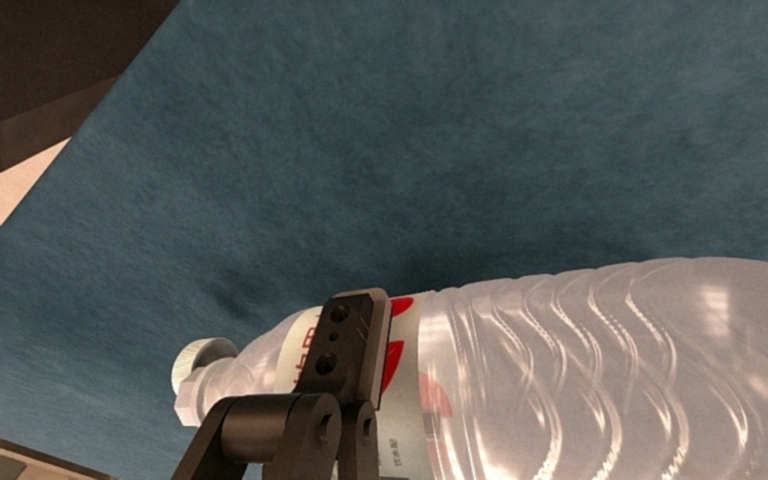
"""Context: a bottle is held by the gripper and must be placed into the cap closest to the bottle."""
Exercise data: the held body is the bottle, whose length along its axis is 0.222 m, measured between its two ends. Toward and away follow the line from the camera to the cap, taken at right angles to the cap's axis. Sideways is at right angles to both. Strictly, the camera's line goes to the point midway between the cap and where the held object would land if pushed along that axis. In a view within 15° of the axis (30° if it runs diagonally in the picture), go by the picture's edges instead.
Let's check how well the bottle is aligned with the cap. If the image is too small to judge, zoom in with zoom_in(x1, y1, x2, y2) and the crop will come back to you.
zoom_in(60, 220, 320, 480)
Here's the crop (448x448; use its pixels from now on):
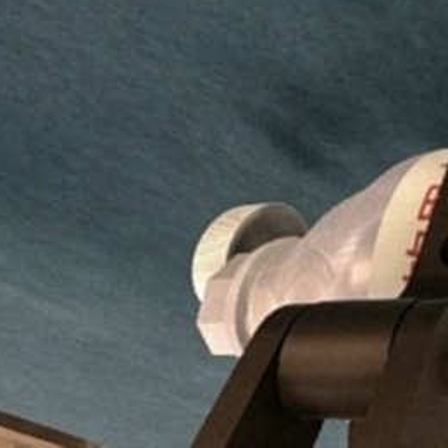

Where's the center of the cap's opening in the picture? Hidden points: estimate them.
(271, 257)

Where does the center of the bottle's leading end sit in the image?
(240, 303)

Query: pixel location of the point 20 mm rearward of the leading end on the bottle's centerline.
(297, 300)

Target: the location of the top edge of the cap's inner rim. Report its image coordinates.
(279, 209)

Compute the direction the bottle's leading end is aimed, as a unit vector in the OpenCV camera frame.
[-0.93, 0.18, 0.31]

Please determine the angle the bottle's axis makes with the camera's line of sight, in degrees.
42

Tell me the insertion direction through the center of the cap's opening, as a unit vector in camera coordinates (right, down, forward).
[-0.94, 0.15, 0.32]

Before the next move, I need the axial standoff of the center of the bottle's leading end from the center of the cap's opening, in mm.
2

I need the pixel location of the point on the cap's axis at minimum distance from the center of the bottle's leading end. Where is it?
(277, 257)

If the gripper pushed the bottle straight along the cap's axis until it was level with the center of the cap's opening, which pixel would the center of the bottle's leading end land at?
(234, 303)

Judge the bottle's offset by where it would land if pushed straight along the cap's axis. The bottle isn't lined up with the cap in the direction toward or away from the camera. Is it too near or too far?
Too near

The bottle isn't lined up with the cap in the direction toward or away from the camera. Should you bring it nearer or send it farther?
Farther

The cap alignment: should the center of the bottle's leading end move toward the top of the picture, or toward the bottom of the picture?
up

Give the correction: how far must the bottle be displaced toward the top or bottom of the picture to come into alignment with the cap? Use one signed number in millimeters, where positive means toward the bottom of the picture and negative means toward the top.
-12 mm
